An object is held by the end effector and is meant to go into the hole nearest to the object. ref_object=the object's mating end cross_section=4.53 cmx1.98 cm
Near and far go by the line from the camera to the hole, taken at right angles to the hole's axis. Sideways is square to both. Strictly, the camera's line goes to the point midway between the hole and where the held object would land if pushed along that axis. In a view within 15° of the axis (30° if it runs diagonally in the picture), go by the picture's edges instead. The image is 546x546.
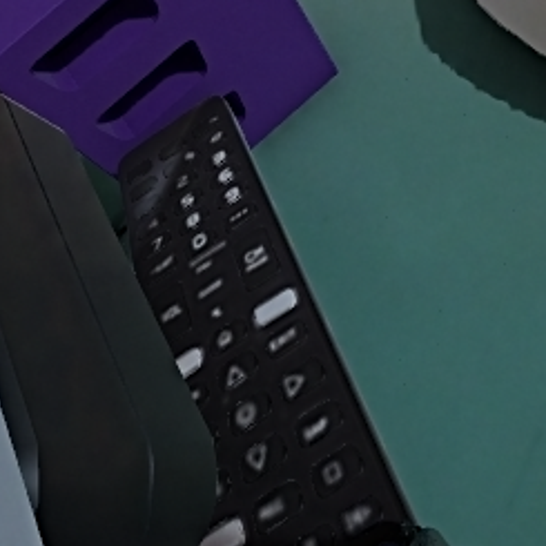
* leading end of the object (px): (179, 139)
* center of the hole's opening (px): (155, 94)
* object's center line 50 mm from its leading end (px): (210, 237)
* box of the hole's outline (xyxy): [95, 40, 206, 139]
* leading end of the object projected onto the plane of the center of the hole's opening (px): (161, 114)
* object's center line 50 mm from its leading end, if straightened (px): (254, 241)

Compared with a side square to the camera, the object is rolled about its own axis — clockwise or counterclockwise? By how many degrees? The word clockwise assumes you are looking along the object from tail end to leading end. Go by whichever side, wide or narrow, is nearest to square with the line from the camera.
counterclockwise, 20.2 deg

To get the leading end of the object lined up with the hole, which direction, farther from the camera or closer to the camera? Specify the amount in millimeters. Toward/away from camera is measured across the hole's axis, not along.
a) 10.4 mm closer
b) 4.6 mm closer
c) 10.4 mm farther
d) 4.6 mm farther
a

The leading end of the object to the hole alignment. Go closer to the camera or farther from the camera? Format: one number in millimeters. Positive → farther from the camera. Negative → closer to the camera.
-10.4

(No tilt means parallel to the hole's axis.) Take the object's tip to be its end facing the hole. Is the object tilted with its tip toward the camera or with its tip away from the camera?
It's tilted 15.3° with its tip away from the camera.

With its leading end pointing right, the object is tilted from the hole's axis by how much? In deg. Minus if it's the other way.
11.2
